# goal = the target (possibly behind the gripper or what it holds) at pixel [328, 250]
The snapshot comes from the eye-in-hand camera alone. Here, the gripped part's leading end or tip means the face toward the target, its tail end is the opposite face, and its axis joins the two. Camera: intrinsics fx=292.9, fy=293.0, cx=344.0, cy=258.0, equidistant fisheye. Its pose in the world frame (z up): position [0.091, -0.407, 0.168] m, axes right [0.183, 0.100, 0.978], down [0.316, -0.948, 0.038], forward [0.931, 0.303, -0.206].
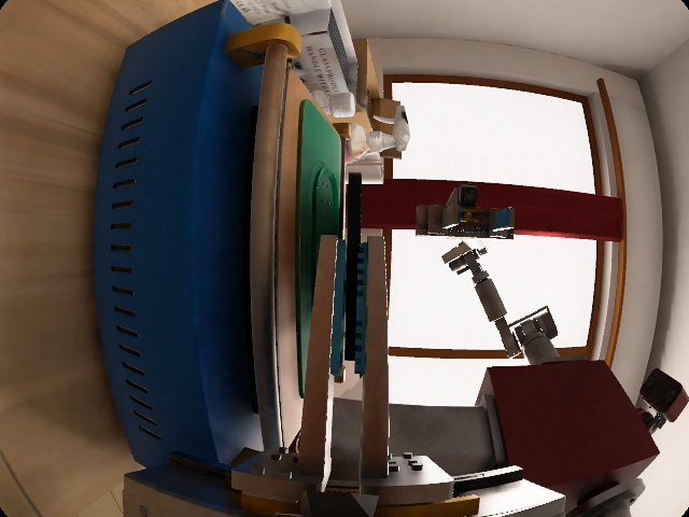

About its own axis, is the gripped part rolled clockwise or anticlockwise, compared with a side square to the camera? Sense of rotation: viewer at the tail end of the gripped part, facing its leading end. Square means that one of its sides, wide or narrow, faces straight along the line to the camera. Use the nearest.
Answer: anticlockwise
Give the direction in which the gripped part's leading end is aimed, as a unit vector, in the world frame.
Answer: [-0.15, -0.06, -0.99]
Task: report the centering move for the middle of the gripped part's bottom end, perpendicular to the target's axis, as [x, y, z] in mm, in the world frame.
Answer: [-2.9, -1.3, 0.0]
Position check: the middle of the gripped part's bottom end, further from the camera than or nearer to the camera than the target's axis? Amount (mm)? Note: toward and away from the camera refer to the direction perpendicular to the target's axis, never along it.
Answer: Can't tell exactly from this view: probably between 2.0 mm nearer and 9.0 mm further. I'd look again from closer, or from another side.
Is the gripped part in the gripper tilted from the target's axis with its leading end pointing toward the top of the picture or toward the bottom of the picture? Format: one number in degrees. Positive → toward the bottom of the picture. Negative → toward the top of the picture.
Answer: 1
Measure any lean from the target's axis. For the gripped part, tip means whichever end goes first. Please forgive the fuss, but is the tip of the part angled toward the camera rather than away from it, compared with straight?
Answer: Yes
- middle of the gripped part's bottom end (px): [351, 251]
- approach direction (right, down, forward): [-0.98, -0.04, 0.21]
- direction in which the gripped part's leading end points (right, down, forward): [-1.00, -0.03, 0.05]
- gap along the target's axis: 14.4 mm
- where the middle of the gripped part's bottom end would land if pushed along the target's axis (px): [329, 250]
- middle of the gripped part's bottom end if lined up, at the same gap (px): [350, 251]
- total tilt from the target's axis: 9°
